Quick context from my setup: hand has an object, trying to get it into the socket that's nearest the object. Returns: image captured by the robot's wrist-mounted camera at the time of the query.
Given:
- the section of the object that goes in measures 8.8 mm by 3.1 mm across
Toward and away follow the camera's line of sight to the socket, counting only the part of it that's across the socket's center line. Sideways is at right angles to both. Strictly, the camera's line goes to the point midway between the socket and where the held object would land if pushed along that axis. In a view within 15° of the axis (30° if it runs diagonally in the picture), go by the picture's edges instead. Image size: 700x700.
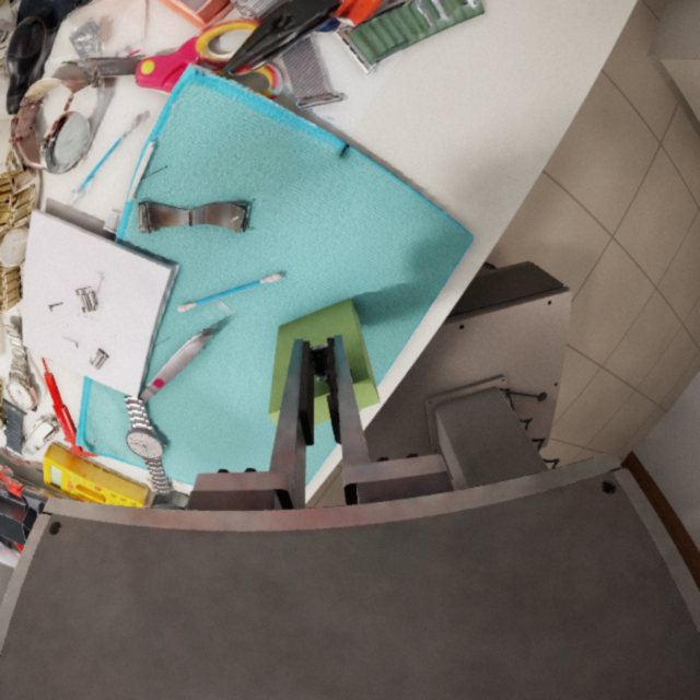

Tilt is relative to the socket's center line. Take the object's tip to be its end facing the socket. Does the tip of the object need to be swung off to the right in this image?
Yes.
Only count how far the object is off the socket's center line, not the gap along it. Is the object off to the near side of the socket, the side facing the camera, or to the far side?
far
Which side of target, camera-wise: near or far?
Far.
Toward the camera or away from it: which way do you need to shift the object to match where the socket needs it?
Toward
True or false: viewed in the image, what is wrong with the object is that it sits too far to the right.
False
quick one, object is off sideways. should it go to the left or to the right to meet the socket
to the right
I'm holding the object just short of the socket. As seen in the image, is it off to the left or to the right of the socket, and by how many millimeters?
To the left, 5.5 mm
